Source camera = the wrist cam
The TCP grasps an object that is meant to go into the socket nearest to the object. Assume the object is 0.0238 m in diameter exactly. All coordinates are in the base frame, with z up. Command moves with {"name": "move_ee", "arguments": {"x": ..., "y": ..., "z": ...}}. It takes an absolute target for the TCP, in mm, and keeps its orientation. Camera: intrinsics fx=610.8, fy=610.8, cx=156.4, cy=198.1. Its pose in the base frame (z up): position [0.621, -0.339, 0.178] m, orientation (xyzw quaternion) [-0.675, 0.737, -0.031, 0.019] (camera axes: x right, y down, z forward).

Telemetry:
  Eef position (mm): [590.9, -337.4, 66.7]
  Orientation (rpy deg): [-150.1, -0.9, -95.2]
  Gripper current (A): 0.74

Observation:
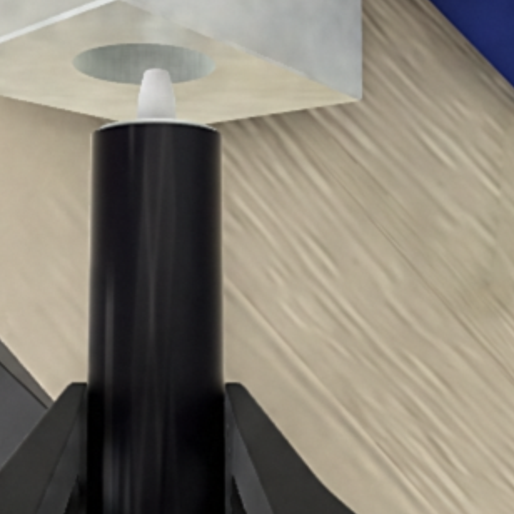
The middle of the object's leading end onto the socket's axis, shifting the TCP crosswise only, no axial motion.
{"name": "move_ee", "arguments": {"x": 591.1, "y": -335.1, "z": 64.8}}
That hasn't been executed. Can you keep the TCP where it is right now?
{"name": "move_ee", "arguments": {"x": 590.9, "y": -337.4, "z": 66.7}}
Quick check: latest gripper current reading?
0.74 A
